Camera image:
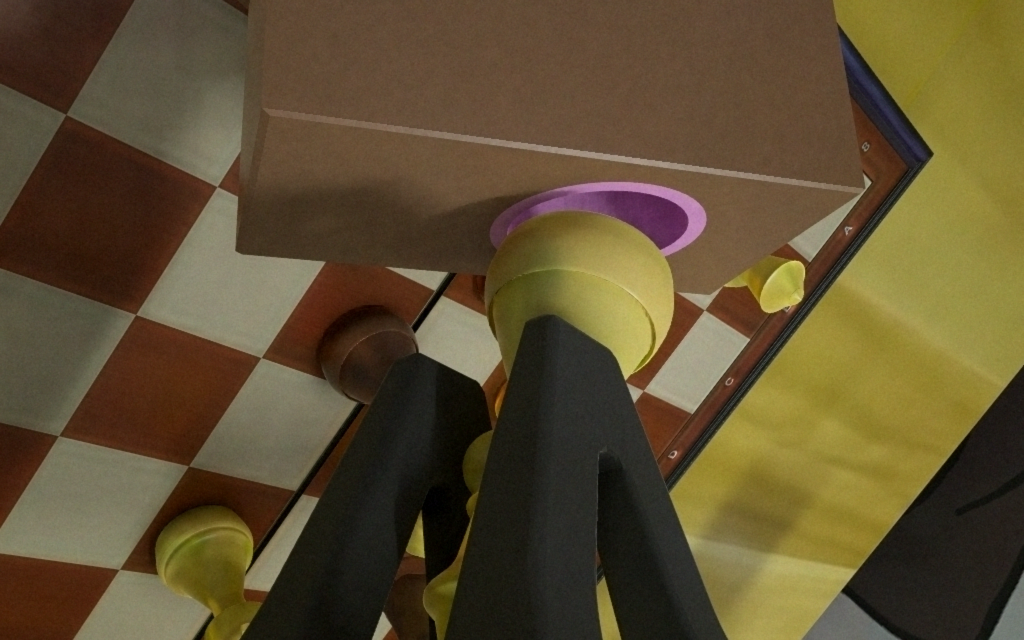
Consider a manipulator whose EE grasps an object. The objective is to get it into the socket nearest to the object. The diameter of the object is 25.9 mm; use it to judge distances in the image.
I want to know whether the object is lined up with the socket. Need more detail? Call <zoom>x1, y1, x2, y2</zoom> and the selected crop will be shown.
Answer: <zoom>290, 0, 750, 460</zoom>
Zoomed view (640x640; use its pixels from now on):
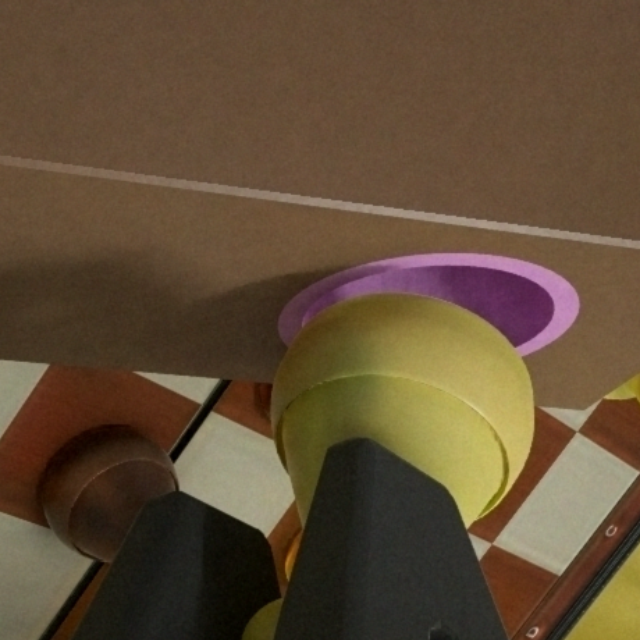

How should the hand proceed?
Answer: Tilt the object's back end 12° to the right and 24° further from the camera, pivoting on its leading end. Shift the object 2.3 mm to the right and 4.6 mm further from the camera. Then guide it straight in.

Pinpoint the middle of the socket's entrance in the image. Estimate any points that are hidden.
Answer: (427, 321)

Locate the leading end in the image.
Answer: (409, 380)

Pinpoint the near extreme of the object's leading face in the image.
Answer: (414, 287)

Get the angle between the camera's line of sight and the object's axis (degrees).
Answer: 47°

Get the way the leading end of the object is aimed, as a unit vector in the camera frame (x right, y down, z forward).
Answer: [0.22, -0.74, 0.64]

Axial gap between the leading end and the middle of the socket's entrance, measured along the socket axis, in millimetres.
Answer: 8.3 mm

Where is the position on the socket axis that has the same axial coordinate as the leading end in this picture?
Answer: (432, 395)

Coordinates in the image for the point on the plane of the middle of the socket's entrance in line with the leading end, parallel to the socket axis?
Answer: (404, 305)
